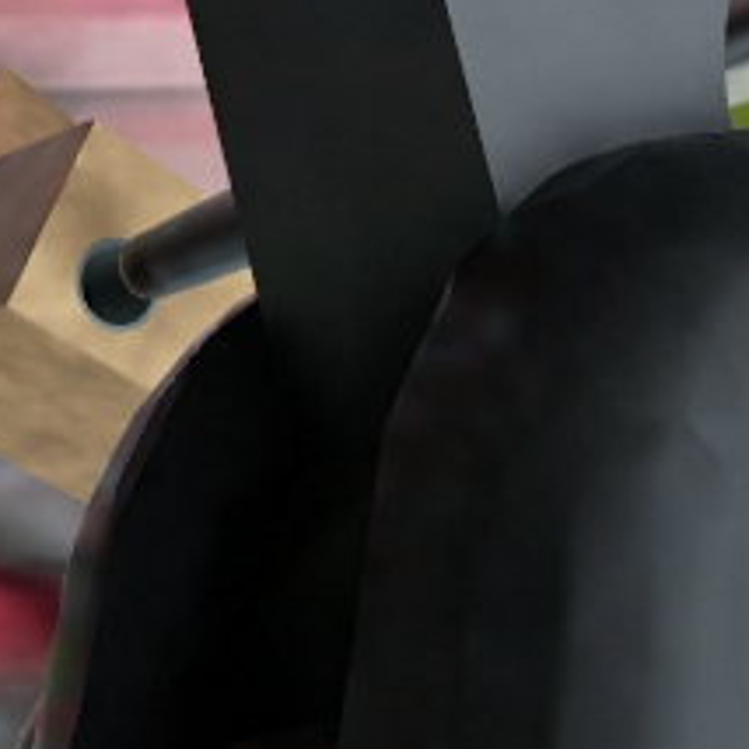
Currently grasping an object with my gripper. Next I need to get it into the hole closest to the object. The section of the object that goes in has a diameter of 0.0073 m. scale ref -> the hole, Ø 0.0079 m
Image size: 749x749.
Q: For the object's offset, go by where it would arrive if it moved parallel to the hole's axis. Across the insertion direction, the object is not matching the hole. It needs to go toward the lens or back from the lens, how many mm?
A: Back from the lens, 0.9 mm.

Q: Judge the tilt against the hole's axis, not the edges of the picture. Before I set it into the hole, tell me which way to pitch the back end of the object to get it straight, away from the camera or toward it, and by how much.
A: Toward the camera by 6°

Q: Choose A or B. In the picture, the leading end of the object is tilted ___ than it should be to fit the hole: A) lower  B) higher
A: A

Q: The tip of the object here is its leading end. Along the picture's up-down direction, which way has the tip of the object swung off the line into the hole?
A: Downward

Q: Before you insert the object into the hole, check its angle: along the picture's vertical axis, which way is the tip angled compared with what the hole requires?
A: Down
